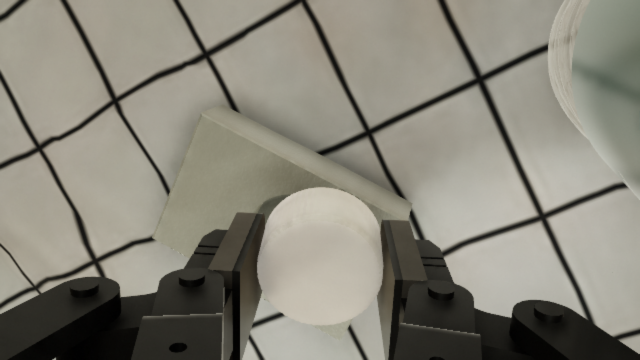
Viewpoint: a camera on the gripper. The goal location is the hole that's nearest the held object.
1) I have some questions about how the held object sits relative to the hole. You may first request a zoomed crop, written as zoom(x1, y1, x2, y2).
zoom(190, 40, 510, 360)
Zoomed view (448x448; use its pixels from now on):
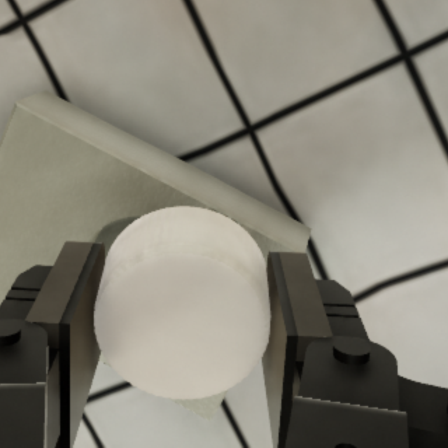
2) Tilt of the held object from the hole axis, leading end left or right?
left
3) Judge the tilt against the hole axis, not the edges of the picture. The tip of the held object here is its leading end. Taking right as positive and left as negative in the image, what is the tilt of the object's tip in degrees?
-11°
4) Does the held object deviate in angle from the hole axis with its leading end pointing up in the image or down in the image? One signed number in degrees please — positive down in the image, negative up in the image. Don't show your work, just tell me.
-6
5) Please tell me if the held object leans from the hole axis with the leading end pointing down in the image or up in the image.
up
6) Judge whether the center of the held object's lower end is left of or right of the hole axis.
right
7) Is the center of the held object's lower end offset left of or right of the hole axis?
right
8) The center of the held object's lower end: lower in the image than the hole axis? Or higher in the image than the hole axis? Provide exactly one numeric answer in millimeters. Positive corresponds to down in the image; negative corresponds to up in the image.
-12.4
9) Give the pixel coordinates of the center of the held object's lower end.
(185, 282)
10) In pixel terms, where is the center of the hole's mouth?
(144, 284)
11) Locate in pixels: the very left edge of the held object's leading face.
(103, 282)
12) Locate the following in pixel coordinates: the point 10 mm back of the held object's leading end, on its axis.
(183, 308)
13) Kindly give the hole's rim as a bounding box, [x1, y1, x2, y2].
[77, 216, 213, 349]
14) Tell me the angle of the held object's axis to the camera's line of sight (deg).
27
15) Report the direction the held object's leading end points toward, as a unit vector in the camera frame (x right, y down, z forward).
[0.04, -0.37, 0.93]
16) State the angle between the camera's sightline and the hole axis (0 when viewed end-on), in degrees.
26
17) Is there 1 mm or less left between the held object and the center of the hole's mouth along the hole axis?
no
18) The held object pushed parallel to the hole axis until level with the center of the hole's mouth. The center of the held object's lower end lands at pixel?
(213, 237)
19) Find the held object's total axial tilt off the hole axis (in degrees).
12
